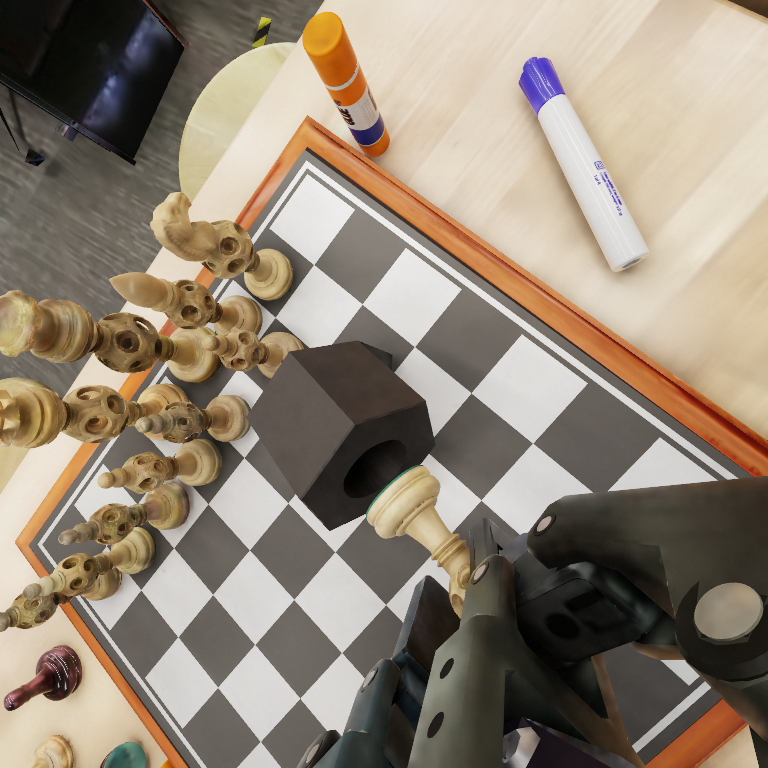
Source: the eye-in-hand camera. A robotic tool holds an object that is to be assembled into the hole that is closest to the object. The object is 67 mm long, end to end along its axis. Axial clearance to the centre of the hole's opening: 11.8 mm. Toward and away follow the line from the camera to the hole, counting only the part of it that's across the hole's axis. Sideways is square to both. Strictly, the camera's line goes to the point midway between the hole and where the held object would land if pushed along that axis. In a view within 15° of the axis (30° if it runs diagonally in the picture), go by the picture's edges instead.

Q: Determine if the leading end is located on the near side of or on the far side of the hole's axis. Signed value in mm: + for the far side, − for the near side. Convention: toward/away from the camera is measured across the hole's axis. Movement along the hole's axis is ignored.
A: -0.7

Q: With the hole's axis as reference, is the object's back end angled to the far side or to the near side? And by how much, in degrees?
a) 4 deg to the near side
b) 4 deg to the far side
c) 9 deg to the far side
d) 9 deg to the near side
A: c

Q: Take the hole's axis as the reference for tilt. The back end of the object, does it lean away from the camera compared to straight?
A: Yes

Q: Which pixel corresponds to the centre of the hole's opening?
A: (376, 469)

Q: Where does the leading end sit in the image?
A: (395, 491)

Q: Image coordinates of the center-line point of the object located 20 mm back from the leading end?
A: (434, 536)
